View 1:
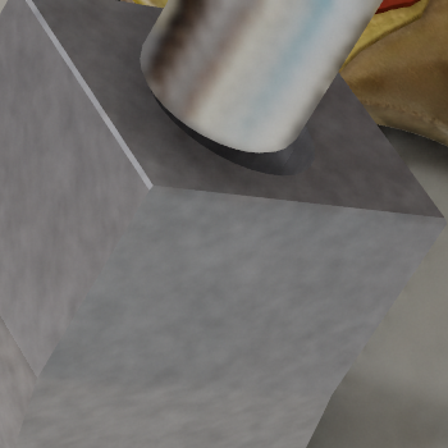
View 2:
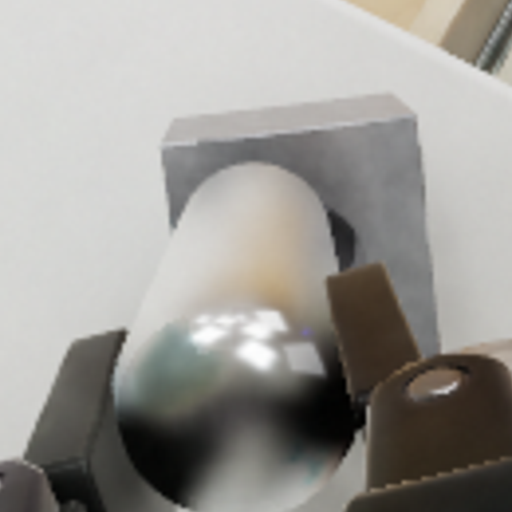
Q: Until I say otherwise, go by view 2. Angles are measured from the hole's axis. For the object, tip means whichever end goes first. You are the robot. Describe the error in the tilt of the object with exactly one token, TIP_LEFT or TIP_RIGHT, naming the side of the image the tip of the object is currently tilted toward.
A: TIP_RIGHT
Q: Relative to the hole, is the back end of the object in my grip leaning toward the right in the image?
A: No
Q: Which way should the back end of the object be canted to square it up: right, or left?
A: It should be canted right.
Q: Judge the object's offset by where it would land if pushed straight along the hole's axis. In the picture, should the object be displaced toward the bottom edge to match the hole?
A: Yes
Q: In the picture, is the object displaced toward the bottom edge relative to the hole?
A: No
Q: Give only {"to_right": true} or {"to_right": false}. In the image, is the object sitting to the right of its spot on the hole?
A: {"to_right": false}
